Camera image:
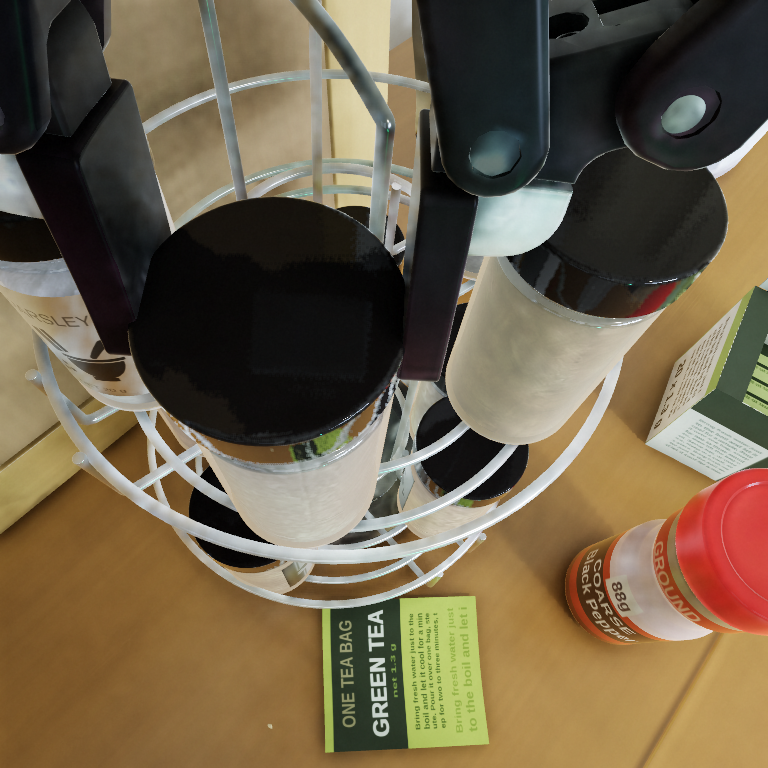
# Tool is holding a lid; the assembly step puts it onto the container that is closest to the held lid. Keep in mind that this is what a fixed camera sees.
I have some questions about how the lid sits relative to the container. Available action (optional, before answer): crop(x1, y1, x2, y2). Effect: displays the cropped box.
crop(60, 160, 470, 570)
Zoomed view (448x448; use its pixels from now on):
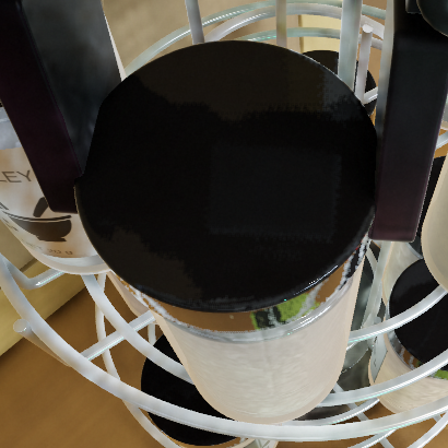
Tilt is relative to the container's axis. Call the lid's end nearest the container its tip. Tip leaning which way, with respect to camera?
Away from the camera.
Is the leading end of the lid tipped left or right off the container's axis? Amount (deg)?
2° right
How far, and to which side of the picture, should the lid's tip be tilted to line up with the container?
2° to the left
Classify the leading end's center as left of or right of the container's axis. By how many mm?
0.5 mm left
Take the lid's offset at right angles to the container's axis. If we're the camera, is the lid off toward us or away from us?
toward us
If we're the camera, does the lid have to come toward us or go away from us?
away from us
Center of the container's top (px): (246, 223)
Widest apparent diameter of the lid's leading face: 279 px
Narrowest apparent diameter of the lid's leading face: 249 px
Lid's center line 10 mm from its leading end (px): (232, 170)
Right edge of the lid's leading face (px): (373, 177)
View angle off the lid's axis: 26°
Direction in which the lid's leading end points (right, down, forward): [-0.05, 0.37, 0.93]
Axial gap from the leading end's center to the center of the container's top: 10.1 mm
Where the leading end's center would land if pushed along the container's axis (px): (244, 227)
